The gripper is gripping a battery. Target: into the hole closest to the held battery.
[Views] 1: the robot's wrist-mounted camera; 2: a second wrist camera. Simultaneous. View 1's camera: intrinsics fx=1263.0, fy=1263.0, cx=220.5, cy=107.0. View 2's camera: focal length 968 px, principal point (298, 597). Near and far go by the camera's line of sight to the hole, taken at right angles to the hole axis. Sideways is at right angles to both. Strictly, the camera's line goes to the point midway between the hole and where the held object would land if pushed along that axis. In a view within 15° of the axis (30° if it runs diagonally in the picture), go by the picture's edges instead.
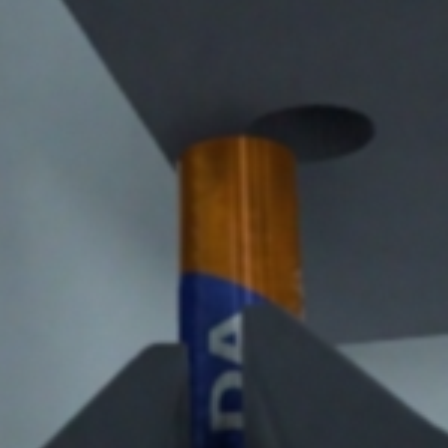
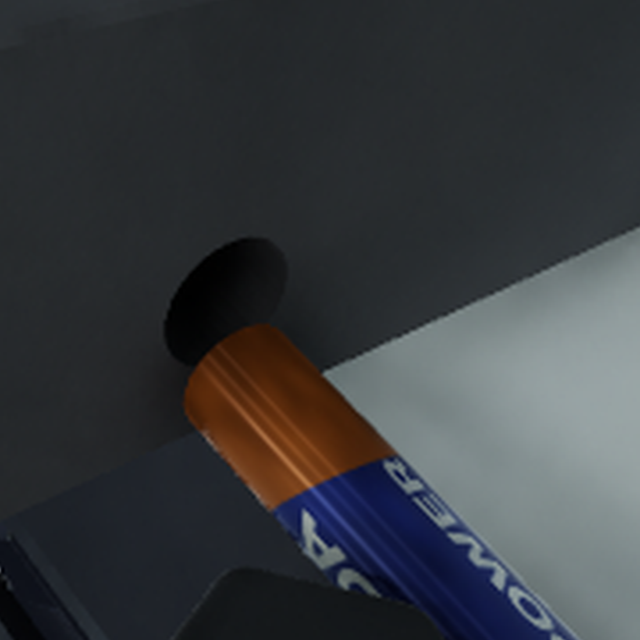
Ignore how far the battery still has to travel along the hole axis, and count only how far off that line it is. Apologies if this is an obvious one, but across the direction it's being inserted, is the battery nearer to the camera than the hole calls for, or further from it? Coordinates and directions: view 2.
further
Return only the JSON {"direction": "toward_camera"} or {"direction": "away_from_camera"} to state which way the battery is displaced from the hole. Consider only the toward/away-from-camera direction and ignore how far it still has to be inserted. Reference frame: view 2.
{"direction": "away_from_camera"}
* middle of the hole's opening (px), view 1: (308, 135)
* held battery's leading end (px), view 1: (235, 147)
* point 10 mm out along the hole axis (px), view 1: (316, 244)
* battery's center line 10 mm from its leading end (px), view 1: (238, 255)
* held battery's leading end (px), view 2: (225, 366)
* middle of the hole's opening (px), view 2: (227, 304)
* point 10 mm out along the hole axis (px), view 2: (308, 387)
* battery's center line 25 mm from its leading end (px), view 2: (424, 582)
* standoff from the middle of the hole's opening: 0 mm
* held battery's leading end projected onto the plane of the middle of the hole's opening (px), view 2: (225, 365)
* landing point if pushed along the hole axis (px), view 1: (235, 147)
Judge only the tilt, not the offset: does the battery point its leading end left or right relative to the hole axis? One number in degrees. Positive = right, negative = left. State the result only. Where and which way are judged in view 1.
1
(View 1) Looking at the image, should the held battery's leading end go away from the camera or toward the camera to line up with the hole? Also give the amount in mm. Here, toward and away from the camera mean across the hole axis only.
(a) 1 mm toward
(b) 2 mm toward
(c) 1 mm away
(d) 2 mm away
b
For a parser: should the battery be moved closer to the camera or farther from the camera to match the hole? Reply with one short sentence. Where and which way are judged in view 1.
It should be moved closer to the camera.
